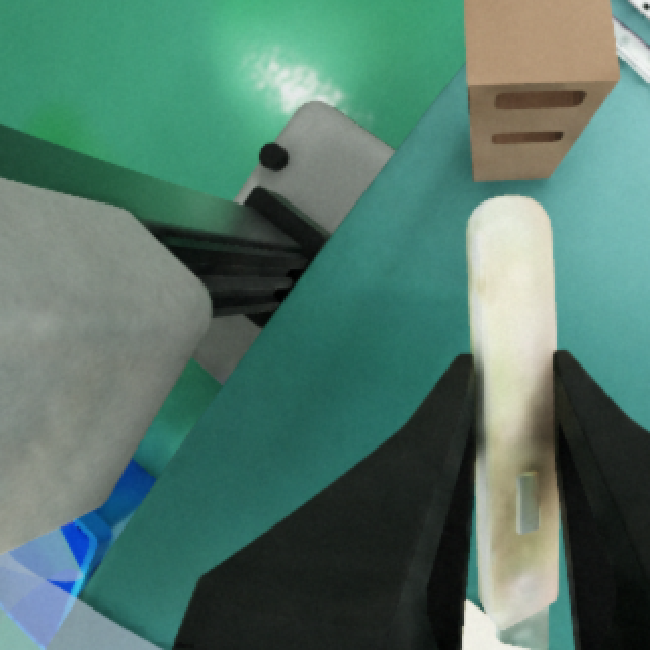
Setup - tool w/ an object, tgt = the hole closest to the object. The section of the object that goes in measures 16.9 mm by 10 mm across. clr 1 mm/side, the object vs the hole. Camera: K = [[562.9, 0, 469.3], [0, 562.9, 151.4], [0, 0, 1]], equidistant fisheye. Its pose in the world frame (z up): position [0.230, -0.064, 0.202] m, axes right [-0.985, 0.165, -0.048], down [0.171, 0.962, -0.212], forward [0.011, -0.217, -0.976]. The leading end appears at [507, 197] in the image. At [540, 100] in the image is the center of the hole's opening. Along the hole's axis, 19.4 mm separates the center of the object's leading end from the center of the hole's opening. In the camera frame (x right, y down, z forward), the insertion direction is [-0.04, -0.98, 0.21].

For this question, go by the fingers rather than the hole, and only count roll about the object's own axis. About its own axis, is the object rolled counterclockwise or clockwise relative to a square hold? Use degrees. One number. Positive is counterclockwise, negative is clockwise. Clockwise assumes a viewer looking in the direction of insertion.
-23
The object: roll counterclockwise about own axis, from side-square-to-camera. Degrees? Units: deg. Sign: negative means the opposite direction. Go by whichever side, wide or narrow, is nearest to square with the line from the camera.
-24
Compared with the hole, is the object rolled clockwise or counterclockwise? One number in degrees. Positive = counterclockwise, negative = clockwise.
-20
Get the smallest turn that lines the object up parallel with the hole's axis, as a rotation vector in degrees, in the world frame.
[0, 0, 0]
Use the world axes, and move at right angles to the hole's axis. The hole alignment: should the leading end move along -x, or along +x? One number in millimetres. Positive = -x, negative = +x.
7.8
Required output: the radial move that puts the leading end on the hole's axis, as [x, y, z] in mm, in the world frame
[-7.8, 1.0, 3.9]
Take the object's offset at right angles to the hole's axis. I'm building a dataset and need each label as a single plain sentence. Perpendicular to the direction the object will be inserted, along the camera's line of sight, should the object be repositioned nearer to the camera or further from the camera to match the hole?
It should be repositioned nearer to the camera.
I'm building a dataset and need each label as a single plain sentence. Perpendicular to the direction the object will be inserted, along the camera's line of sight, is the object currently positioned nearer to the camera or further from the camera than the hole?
It is positioned further from the camera.
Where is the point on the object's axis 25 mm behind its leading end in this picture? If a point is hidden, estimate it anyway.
[512, 318]
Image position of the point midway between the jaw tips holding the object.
[513, 374]
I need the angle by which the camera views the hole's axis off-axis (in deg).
73
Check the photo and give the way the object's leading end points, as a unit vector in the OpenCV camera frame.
[-0.03, -0.98, 0.21]
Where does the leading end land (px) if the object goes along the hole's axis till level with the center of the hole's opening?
[502, 107]
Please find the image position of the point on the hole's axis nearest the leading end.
[546, 192]
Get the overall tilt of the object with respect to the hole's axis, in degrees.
0
